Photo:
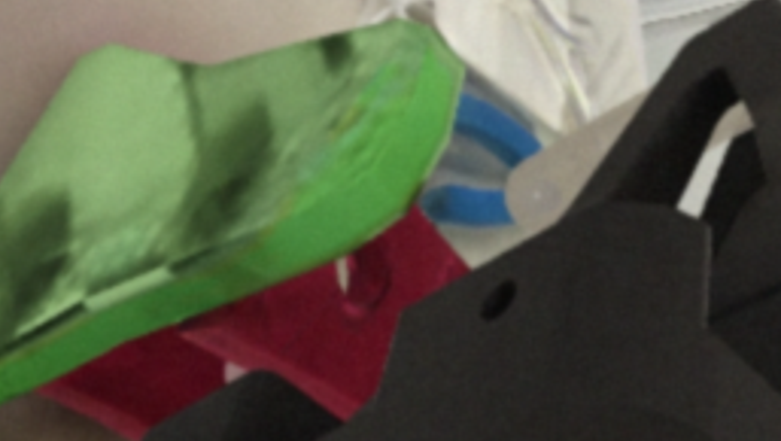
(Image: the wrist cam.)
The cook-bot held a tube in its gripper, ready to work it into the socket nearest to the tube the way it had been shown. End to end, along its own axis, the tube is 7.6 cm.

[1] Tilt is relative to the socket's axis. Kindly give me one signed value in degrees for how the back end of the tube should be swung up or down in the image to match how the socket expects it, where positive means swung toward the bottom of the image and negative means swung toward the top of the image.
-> +14.8°
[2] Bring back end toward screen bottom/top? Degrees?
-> Toward screen bottom, 14.8°
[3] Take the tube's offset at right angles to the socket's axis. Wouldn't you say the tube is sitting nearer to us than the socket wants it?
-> Yes
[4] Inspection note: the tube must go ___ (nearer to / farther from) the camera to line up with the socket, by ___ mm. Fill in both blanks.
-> Farther from, 9.4 mm
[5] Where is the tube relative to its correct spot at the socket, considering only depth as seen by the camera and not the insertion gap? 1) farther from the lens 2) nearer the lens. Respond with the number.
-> 2
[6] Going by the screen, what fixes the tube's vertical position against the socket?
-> Bring it lower
